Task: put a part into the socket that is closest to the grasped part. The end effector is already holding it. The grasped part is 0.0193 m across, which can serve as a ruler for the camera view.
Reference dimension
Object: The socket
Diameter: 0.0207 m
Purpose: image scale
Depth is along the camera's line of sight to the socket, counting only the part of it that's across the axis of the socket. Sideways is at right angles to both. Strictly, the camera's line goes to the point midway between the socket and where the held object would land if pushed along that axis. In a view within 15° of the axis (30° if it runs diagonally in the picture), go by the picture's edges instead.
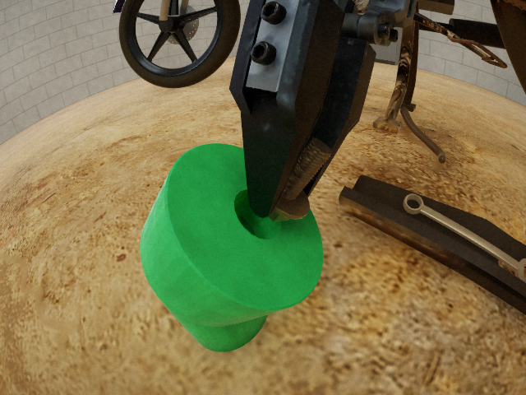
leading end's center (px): [273, 207]
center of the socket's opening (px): [259, 213]
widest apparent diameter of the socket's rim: 58 px
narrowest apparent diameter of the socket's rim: 37 px
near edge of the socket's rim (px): [243, 226]
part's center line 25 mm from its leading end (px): [317, 152]
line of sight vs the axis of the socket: 50°
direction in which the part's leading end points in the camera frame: [-0.48, 0.65, 0.59]
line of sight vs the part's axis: 53°
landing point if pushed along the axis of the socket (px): [261, 217]
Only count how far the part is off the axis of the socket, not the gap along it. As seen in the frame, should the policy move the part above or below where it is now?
Above
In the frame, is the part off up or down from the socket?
down
